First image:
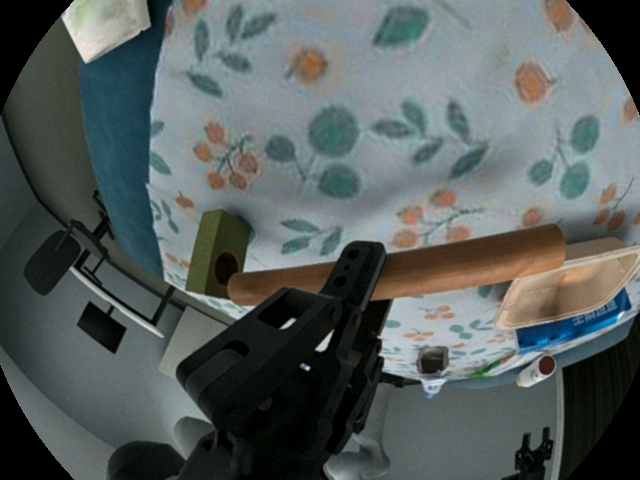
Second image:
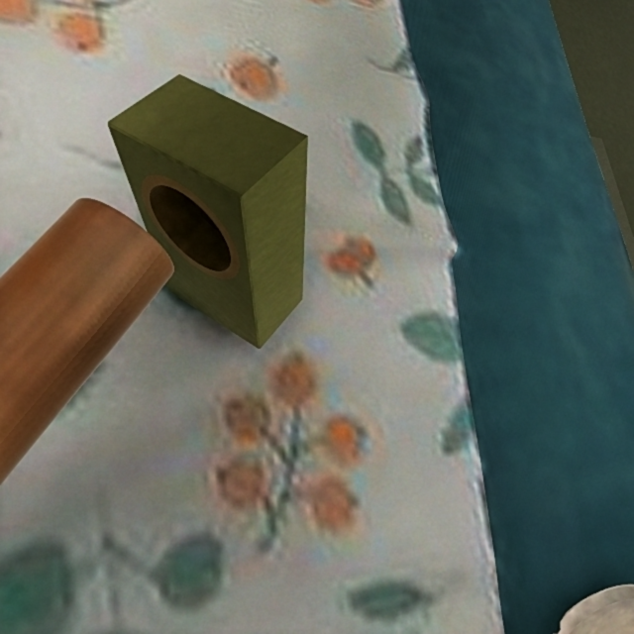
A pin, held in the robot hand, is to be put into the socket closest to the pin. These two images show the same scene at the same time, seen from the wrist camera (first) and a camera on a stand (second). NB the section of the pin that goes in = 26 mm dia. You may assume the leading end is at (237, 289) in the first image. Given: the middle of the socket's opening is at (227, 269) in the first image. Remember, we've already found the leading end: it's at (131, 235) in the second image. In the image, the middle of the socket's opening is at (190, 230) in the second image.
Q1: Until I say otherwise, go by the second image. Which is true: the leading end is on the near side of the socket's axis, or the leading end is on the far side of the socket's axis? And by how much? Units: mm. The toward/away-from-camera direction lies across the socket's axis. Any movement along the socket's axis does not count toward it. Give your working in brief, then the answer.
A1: The second image: leading end at (131, 235), socket at (190, 230)
The first image: leading end at (237, 289), socket at (227, 269)
Let g be the gap along the axis, d the offset away from the second image's camera, and s the offset downward in the second image
s ≈ -8.5 mm
In the second image it looks 10.8 mm out along the axis: 0.91 g + 0.42 d + 0.01 s = 10.8
In the first image it looks 15.4 mm across the axis (down is positive): -0.63 d - 0.78 s = 15.4
Solving: g = 18.4 mm, d = -13.9 mm
Answer: 13.9 mm to the near side
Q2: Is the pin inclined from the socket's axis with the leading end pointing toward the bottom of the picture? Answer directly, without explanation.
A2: no
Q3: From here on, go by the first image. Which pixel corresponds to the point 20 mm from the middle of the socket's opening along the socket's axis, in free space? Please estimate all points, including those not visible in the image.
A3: (244, 270)
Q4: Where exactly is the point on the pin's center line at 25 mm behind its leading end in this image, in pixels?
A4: (261, 287)
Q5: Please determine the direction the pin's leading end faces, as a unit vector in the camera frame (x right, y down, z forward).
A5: [-0.89, 0.17, 0.43]
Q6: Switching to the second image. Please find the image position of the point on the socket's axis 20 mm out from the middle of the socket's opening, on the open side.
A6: (138, 277)
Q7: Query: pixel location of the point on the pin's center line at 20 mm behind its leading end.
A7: (73, 301)
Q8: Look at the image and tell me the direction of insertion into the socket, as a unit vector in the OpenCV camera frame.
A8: [0.56, -0.69, 0.46]
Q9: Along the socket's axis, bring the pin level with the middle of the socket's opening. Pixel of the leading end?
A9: (185, 190)
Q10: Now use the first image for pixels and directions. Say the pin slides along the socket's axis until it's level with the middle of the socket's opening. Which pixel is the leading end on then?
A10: (222, 287)
